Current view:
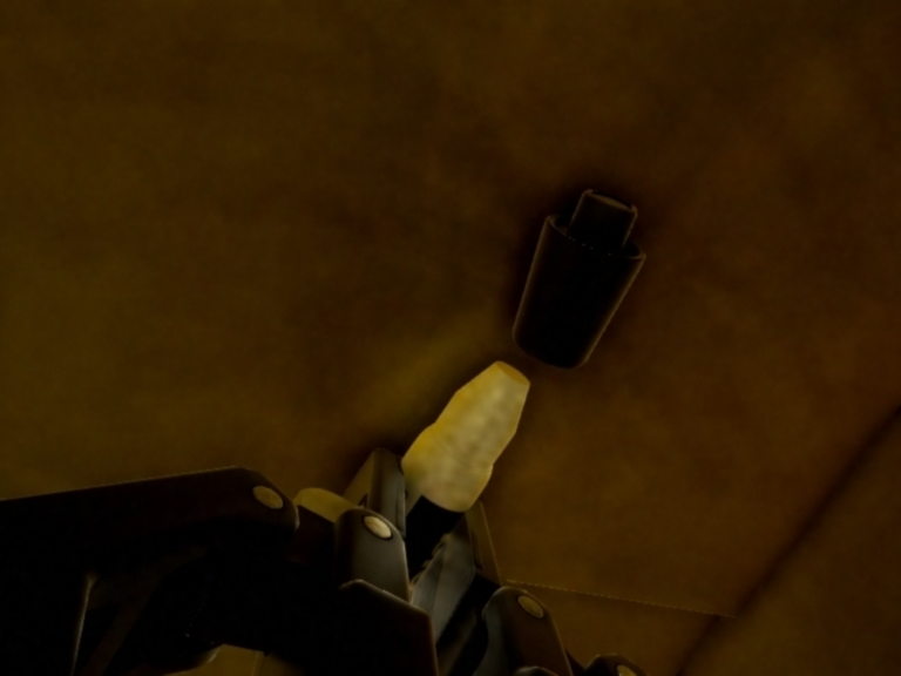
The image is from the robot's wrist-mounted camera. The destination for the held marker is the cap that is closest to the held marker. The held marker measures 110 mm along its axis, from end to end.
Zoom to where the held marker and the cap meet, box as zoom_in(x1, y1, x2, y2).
zoom_in(360, 220, 650, 510)
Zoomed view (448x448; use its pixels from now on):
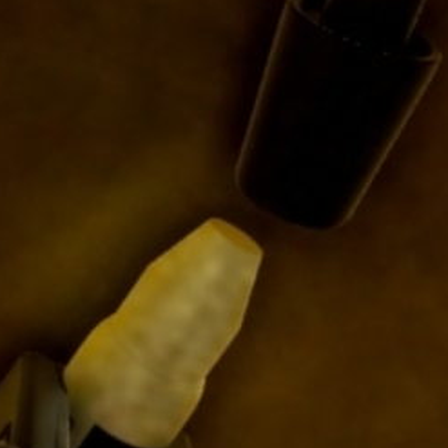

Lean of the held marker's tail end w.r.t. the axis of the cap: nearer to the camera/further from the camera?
Nearer

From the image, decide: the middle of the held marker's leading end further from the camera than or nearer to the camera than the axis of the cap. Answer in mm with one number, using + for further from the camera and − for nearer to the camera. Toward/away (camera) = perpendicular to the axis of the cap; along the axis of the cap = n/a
-1.7

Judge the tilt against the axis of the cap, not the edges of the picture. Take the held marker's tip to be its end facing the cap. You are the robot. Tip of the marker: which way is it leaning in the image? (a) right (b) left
a
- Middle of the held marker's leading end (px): (236, 236)
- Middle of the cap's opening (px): (292, 193)
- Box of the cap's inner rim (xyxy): [237, 163, 347, 226]
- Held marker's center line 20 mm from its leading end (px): (152, 356)
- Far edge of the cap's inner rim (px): (300, 172)
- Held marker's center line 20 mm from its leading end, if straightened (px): (186, 357)
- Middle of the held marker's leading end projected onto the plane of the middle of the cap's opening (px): (257, 185)
